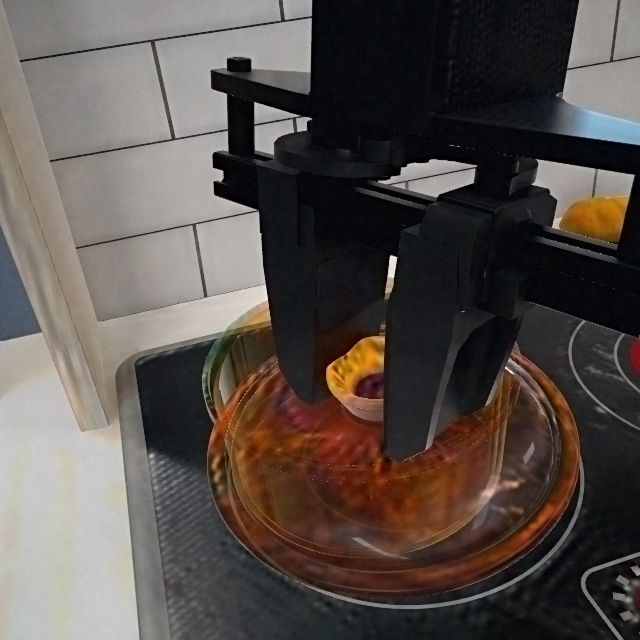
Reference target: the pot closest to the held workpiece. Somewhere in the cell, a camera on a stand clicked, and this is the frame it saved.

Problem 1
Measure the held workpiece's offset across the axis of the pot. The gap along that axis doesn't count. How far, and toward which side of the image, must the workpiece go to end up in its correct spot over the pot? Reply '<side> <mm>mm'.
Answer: left 6mm
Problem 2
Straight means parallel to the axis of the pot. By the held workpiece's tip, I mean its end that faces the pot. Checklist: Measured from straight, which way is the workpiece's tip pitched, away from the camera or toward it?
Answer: The tip is pitched 3° away from the camera.
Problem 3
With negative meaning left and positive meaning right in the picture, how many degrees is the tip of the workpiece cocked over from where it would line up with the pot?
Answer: 2°
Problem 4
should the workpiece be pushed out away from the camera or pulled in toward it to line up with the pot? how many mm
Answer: pushed out away from the camera, 37 mm
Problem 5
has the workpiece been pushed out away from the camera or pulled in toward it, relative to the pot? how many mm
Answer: pulled in toward the camera, 37 mm
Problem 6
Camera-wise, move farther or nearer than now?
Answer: Farther
